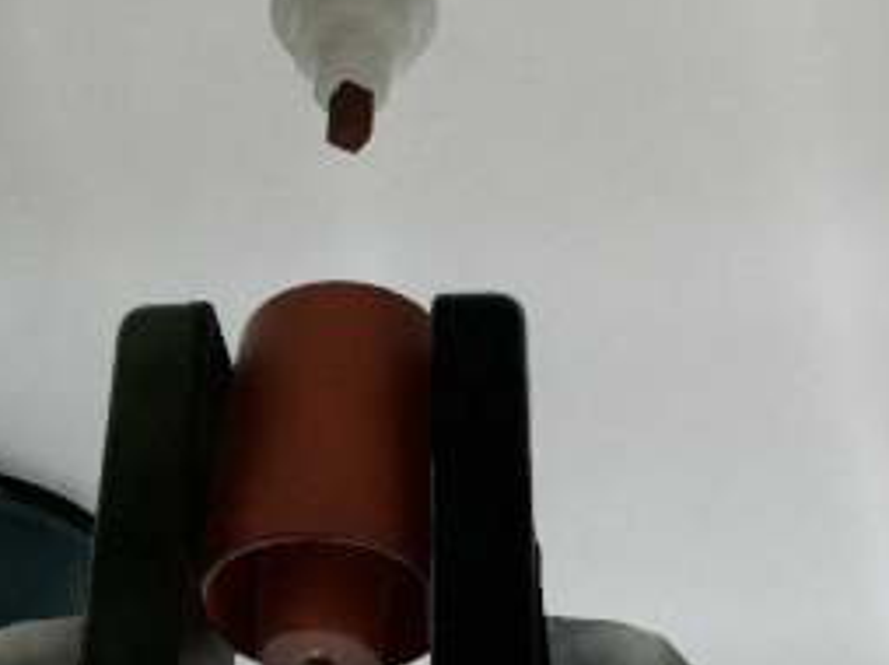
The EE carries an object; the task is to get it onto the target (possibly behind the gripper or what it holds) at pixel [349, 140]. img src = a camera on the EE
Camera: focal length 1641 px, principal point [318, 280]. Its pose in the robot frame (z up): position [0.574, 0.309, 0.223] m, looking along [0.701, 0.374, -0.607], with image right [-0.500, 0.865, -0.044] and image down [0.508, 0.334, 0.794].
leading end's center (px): [345, 352]
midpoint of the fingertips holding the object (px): [335, 350]
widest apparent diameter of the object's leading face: 213 px
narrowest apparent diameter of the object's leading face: 142 px
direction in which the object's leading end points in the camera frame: [0.08, -0.71, 0.70]
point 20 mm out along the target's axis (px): [342, 303]

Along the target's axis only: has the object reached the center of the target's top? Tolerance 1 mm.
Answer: no
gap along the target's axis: 29.1 mm
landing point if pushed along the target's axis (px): [355, 103]
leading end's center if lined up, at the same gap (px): [338, 386]

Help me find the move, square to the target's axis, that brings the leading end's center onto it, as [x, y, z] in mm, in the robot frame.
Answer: [4.8, 2.2, 0.0]

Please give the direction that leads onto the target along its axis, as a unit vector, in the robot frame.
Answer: [0.00, 0.00, -1.00]

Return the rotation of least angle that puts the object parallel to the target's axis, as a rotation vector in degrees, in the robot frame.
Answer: [-5, 5, 0]

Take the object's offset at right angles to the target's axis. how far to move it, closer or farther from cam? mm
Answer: farther, 5.3 mm

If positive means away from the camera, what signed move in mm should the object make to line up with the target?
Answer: +5.3 mm

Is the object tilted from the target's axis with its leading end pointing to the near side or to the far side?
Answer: far side

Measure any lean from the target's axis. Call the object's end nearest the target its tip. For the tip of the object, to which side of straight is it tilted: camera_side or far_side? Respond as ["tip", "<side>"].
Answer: ["tip", "far_side"]

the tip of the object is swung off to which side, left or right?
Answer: right

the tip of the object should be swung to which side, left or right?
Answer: left

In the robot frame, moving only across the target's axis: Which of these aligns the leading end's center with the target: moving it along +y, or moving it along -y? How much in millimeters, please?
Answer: 2.2 mm +y
